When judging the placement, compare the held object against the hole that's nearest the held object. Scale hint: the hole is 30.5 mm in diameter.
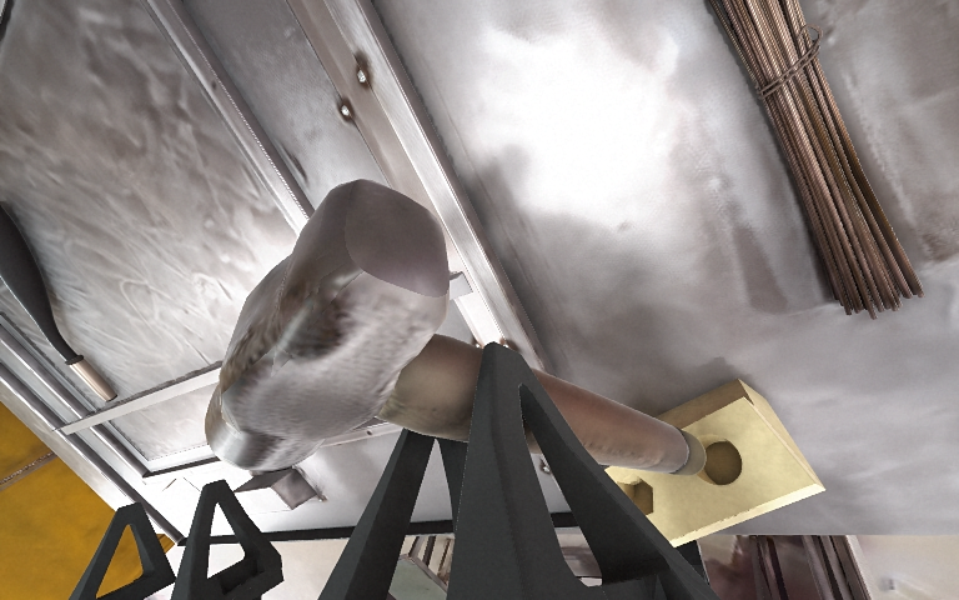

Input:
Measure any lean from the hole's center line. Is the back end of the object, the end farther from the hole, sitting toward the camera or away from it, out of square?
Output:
Toward the camera
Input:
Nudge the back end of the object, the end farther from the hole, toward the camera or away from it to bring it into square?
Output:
Away from it
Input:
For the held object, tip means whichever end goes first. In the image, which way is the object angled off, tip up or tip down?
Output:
Tip up
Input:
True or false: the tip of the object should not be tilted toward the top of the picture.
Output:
True
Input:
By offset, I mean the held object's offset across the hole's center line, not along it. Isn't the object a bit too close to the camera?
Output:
No
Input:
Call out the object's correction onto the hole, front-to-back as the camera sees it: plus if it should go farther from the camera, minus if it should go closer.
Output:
-11.0 mm
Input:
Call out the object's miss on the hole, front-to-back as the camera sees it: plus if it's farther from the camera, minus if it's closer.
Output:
+11.0 mm
